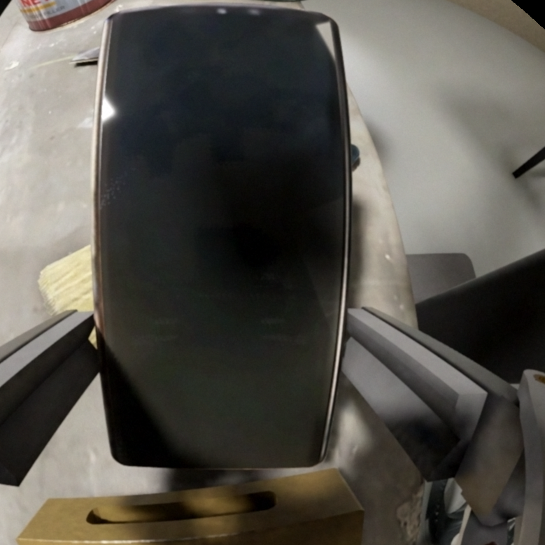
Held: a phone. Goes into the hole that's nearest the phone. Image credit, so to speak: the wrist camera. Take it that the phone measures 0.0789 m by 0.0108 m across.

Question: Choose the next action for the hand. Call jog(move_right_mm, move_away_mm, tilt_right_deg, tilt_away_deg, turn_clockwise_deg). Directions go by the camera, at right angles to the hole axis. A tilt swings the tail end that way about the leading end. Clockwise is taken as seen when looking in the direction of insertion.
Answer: jog(-19.4, 7.6, -8, 9, 0)
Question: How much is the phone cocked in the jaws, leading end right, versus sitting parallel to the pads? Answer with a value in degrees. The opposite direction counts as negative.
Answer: -1
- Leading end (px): [218, 463]
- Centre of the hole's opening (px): [177, 510]
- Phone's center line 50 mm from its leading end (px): [221, 325]
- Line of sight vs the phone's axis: 55°
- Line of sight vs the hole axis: 56°
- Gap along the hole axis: 22 mm
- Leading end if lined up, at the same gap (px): [165, 464]
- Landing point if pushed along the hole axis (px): [227, 511]
